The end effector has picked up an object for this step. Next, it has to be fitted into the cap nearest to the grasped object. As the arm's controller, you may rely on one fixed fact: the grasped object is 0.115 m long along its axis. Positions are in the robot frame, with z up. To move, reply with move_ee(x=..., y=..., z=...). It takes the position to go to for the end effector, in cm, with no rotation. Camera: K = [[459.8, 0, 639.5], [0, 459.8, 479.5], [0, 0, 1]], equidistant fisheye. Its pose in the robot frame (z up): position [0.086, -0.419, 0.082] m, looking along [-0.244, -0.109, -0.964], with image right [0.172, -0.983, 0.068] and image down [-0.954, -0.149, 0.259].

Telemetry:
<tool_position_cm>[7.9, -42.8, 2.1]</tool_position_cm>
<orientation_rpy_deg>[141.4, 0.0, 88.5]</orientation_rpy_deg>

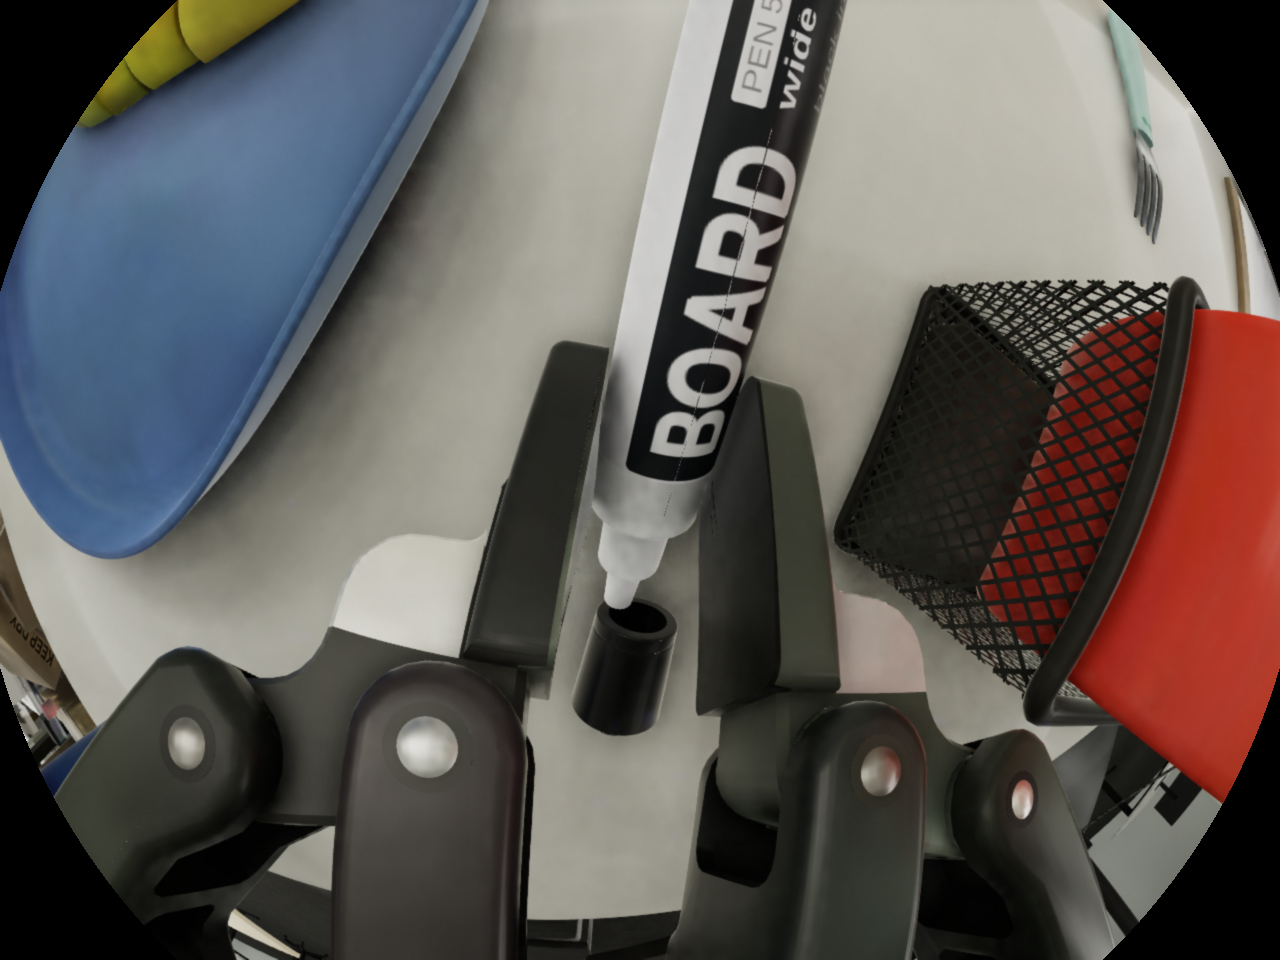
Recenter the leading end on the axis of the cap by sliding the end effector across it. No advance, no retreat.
move_ee(x=7.9, y=-43.2, z=2.3)
